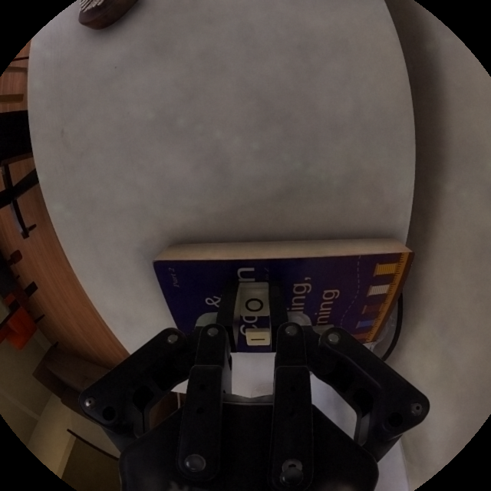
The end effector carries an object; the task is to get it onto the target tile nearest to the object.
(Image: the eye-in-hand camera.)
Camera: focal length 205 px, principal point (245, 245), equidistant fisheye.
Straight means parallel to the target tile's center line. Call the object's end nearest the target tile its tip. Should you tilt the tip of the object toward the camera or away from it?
toward
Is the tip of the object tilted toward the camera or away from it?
away
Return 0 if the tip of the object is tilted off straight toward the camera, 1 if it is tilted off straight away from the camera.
1
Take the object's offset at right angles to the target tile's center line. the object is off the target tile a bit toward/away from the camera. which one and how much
away, 2 mm
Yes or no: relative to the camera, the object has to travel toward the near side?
Yes
